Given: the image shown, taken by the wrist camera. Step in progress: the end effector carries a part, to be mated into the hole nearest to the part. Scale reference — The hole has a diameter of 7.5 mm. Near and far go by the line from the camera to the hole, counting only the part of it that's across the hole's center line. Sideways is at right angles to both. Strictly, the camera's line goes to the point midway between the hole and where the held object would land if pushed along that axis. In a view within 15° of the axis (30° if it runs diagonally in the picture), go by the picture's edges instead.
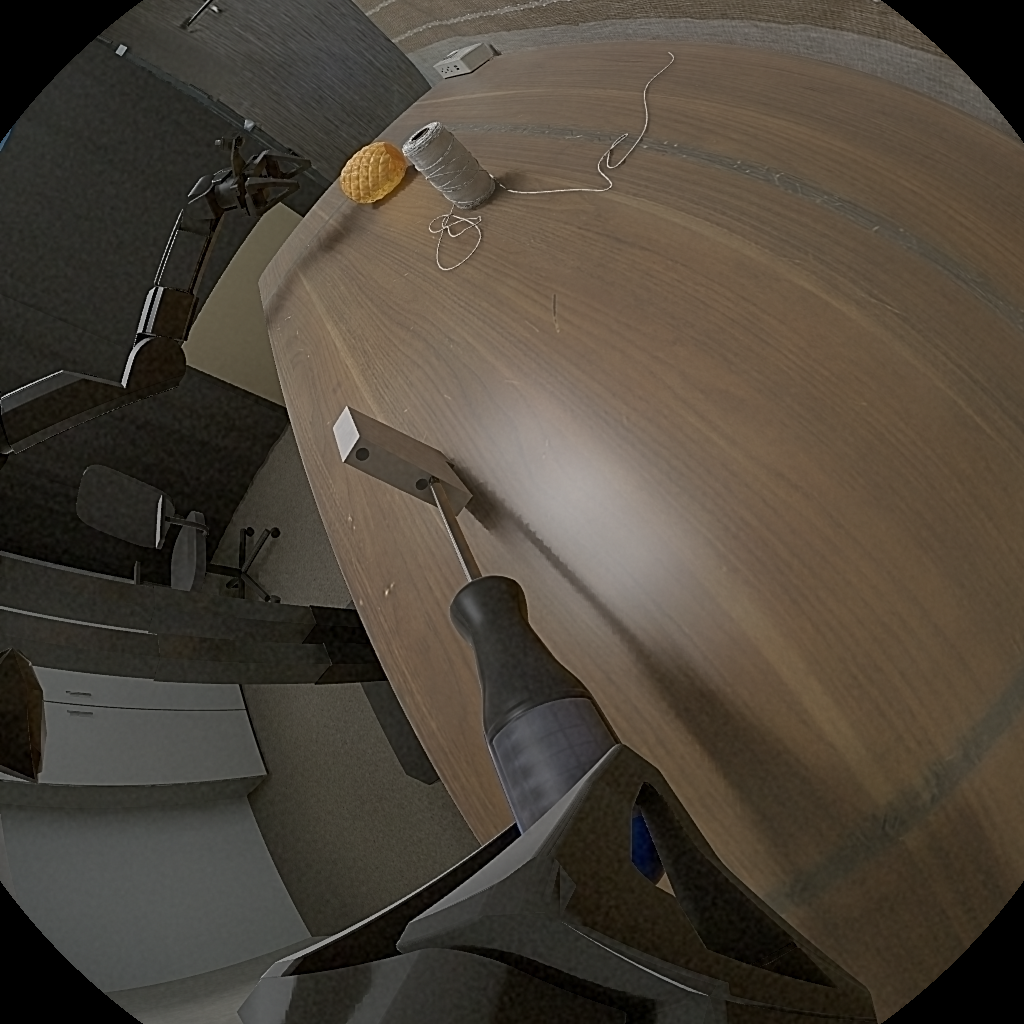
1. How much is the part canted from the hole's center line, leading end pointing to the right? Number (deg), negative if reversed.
6

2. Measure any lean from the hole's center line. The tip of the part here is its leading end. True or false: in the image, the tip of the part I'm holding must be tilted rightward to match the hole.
False

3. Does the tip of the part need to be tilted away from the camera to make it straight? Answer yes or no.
no

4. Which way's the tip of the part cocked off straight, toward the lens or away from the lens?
Away

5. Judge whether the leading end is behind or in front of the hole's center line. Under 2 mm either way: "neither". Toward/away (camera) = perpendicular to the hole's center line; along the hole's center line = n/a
neither

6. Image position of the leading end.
[431, 476]

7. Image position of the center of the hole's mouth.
[421, 484]

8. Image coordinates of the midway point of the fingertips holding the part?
[587, 797]

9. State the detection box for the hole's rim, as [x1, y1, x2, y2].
[415, 478, 428, 490]

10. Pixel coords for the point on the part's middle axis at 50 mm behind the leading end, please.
[450, 522]

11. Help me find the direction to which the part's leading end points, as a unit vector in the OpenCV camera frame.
[-0.33, -0.50, 0.80]

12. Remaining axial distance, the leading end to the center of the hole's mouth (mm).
0 mm
